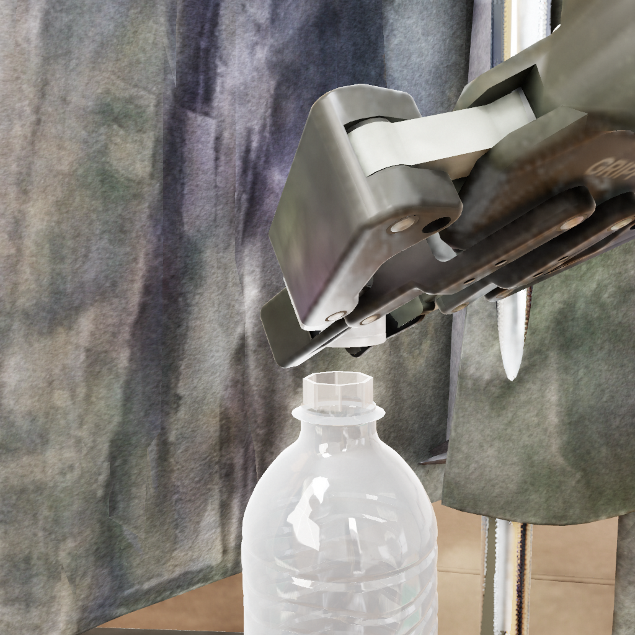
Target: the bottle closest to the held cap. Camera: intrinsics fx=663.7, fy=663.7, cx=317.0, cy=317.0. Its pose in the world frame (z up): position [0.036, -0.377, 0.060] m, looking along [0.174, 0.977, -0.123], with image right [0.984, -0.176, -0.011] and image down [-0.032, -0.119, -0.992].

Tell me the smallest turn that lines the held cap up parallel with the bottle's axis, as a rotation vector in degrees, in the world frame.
[1, 0, 0]
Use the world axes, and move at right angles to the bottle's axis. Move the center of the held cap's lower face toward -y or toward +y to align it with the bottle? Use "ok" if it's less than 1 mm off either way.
+y
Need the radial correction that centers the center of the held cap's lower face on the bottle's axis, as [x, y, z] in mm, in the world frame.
[-0.4, 4.6, 0.0]
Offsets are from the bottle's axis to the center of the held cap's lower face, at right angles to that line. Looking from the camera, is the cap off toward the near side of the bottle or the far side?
Near side
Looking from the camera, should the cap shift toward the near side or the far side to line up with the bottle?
Far side
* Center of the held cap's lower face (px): [341, 340]
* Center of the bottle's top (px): [337, 377]
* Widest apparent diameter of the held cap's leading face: 88 px
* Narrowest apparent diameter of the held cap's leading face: 13 px
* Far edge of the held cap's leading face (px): [341, 334]
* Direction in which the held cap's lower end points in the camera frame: [0.01, 0.99, 0.11]
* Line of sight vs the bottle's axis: 78°
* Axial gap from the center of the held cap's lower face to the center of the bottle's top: 13.2 mm
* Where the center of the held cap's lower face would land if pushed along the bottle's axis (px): [341, 380]
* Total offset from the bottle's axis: 4.6 mm
